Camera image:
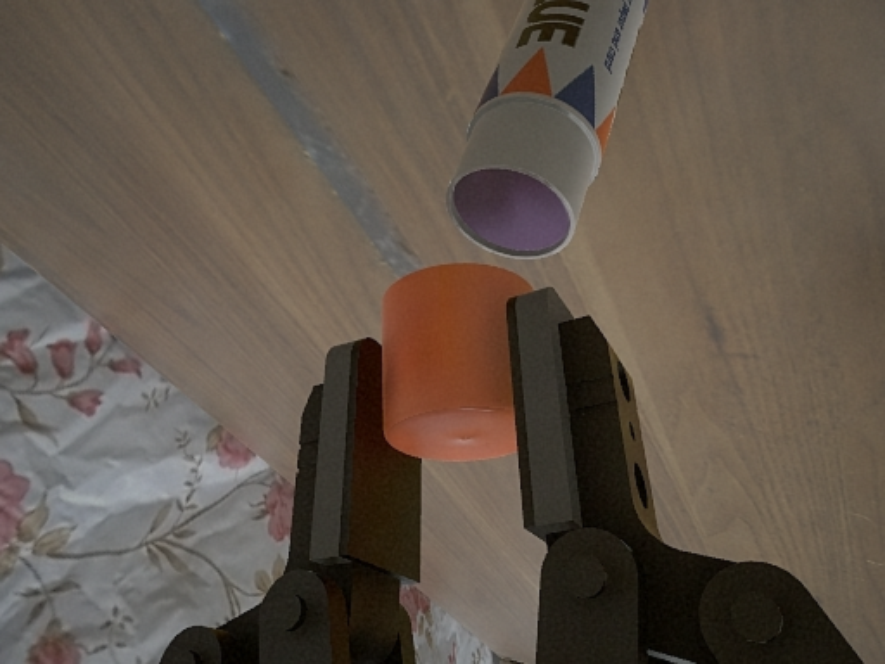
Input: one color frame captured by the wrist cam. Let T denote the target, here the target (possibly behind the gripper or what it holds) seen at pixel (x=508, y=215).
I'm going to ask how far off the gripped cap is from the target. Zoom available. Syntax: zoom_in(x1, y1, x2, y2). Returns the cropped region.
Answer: zoom_in(230, 100, 670, 540)
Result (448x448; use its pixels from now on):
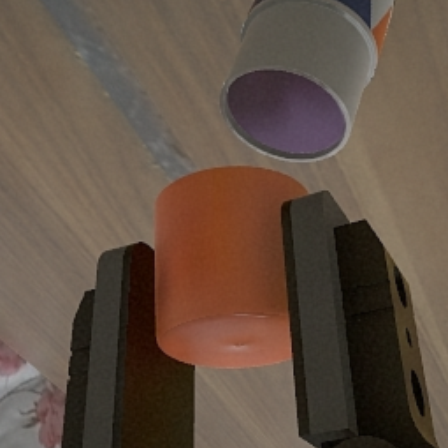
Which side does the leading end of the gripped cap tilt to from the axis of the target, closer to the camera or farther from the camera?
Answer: Closer
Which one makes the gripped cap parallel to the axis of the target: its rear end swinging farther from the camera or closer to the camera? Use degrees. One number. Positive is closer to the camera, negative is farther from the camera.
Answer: 2
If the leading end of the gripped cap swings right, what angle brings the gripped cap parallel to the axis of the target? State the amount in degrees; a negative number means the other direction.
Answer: 21
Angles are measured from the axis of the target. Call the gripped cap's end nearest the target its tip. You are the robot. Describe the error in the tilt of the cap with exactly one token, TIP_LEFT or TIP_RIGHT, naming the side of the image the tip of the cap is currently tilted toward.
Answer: TIP_LEFT
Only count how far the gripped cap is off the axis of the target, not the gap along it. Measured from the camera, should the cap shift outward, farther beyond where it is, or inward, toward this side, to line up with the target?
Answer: Inward
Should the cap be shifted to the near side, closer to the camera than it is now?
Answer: Yes
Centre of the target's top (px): (283, 117)
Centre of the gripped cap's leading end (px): (232, 207)
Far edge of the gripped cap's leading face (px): (218, 243)
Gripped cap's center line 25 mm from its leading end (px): (239, 345)
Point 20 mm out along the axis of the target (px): (251, 203)
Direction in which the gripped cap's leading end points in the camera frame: [-0.03, -0.89, 0.46]
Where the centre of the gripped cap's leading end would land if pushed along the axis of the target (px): (264, 124)
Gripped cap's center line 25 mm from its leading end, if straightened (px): (184, 332)
